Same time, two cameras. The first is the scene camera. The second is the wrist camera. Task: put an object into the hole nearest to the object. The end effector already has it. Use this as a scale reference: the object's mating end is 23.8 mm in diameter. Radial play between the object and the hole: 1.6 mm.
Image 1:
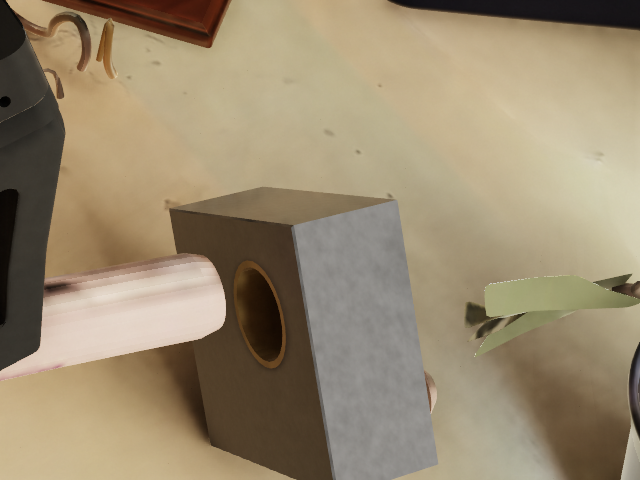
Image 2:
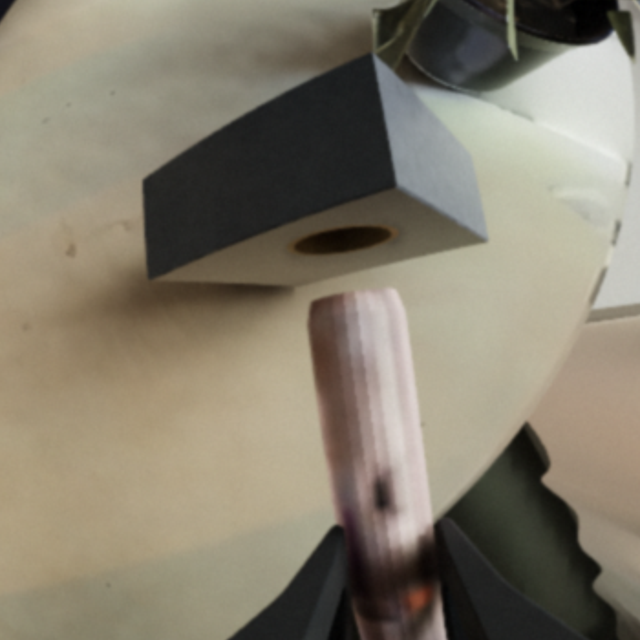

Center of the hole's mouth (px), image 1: x=259, y=314
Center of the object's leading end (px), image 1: x=208, y=292
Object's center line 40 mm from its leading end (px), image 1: x=70, y=325
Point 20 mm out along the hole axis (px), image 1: x=194, y=331
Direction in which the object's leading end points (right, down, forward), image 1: [0.86, -0.21, 0.46]
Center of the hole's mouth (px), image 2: x=342, y=241
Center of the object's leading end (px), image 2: x=353, y=296
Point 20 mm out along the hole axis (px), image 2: x=353, y=313
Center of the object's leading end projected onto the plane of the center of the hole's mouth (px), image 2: x=342, y=228
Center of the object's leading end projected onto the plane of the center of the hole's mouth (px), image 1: x=263, y=277

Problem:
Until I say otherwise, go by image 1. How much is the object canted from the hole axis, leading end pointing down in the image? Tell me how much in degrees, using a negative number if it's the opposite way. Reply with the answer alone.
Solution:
1

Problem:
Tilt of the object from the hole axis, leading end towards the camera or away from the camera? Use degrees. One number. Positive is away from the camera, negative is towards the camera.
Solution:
0

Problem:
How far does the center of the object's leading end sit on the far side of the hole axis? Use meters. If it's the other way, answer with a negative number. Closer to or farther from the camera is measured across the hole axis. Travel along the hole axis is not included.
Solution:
-0.0092

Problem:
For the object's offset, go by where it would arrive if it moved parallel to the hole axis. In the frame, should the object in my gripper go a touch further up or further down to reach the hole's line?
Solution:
down

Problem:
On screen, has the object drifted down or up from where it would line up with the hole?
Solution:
Up

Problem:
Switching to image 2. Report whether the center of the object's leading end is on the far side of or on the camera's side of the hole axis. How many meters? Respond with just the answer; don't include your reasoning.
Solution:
Camera's side, 0.0132 m

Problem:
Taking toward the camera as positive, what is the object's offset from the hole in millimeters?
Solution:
13.2 mm
